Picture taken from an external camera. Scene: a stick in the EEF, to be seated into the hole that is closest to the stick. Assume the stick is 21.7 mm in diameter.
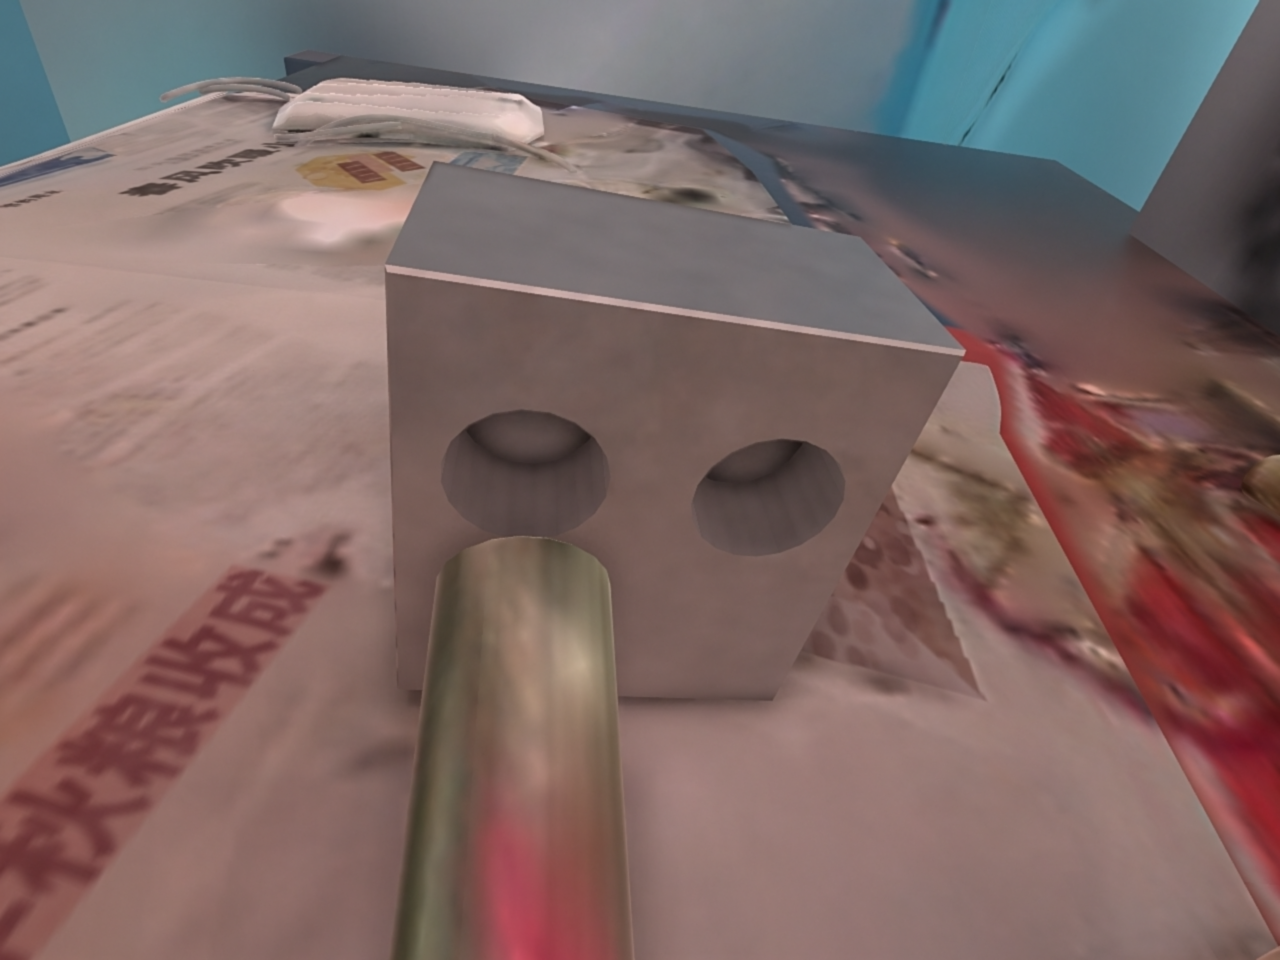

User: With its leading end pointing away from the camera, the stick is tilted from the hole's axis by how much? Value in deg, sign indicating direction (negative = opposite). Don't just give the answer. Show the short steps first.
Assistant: If it were straight, the stick would be seen about 48° from end-on
It's seen about 57° from end-on
Its back end leans 57 - 48 = 9° away from the camera, so its leading end points towards the camera
So: -9
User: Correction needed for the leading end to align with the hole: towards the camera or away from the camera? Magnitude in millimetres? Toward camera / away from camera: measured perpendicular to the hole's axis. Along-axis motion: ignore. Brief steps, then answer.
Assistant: Leading end at (524, 584), hole at (526, 479)
Gap along the axis ≈ 15.7 mm
Pushed straight in, it lands at (528, 503)
Its miss has a component of 24.1 px away from the camera
Scale that way ≈ 5.27 px/mm
Offset = 24.1 / 5.27 = 4.6 mm
So: Towards, 4.6 mm
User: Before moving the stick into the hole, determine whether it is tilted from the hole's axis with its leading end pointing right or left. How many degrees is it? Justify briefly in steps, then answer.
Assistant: Leading end at (524, 584)
30 mm back along its center line: (517, 837)
If it were straight, that would be at (514, 820)
The difference has a component of 3.5 px right
At about 10.37 px/mm, that's 3.5 / 10.37 = 0.3 mm
Its back end leans asin(0.3 / 30) = 1° that way, so its leading end points left
So: Left, 1°
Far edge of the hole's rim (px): (524, 539)
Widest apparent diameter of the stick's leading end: 173 px
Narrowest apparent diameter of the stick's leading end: 94 px
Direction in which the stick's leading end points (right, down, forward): [-0.09, -0.75, 0.66]
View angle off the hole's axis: 39°
